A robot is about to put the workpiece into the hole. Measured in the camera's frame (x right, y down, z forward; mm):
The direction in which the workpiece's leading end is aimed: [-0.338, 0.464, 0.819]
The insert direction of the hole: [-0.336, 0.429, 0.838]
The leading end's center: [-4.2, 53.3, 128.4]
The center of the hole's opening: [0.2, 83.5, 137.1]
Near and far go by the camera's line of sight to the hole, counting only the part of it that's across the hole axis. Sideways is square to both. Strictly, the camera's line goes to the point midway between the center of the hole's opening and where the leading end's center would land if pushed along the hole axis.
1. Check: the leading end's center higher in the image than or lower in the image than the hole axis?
higher
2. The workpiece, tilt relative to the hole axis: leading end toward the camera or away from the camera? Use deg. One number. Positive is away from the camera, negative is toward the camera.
0
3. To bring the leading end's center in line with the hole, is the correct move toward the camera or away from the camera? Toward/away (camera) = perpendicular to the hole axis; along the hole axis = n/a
away
